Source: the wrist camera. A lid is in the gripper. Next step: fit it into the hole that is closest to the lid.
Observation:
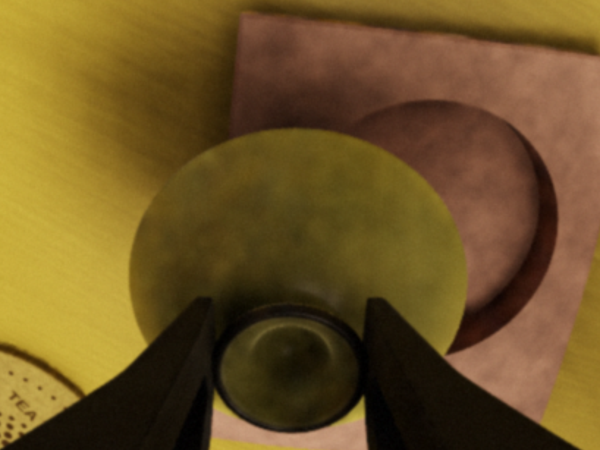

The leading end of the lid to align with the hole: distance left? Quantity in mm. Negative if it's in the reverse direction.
-33.5
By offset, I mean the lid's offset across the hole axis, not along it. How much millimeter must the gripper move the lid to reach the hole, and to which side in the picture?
33.5 mm to the right
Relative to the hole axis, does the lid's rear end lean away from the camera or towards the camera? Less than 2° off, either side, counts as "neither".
neither
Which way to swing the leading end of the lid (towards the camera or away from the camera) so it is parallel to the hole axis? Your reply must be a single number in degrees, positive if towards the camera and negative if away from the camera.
0
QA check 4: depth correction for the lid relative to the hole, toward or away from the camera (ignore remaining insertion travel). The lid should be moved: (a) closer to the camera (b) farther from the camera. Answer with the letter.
b
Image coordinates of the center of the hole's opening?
(424, 240)
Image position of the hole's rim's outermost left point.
(284, 269)
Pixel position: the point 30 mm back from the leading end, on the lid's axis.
(290, 366)
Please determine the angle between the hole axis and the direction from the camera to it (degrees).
25°
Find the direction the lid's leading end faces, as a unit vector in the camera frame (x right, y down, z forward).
[0.08, -0.13, 0.99]
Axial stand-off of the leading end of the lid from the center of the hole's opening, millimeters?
35.0 mm
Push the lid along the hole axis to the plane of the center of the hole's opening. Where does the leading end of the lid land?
(299, 235)
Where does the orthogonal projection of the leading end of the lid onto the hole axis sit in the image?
(449, 298)
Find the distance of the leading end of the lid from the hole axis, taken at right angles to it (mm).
34.7 mm
